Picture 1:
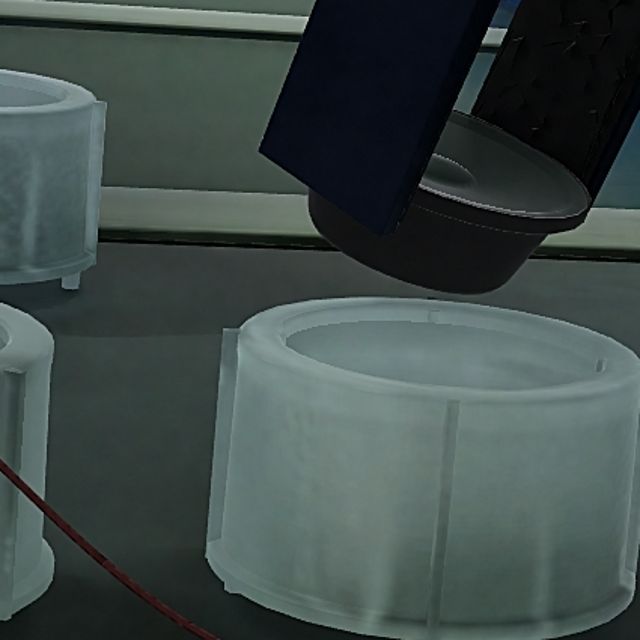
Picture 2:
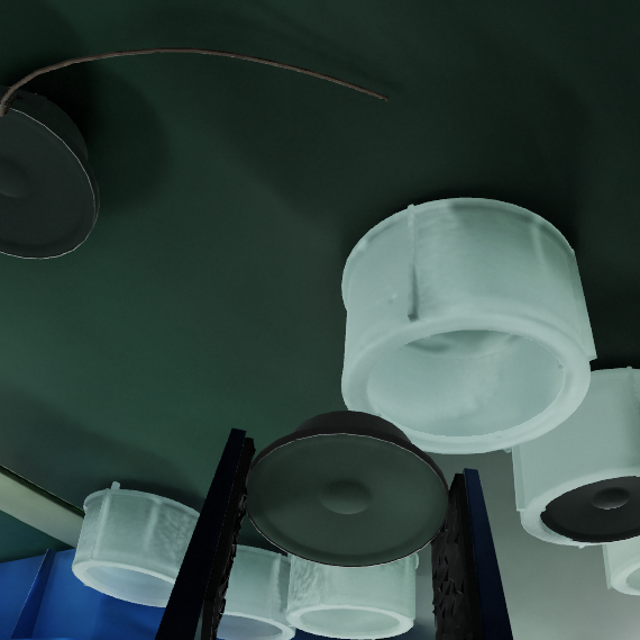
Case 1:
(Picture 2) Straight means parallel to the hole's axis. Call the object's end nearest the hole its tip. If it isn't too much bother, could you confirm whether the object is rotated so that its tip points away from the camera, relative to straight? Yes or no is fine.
Yes

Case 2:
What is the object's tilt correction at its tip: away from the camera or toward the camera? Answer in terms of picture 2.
The tip needs 16.0° toward the camera.

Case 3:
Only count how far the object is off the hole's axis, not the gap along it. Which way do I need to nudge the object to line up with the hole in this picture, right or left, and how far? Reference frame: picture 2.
Right, 30.0 mm

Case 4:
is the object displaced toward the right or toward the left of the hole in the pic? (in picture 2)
toward the left

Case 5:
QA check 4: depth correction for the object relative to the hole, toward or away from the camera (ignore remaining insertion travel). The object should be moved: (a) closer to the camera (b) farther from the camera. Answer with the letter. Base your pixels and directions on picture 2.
a

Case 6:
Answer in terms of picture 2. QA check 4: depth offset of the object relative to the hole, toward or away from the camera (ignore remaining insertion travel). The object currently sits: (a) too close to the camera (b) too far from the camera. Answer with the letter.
b

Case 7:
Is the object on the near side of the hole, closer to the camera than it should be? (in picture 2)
No
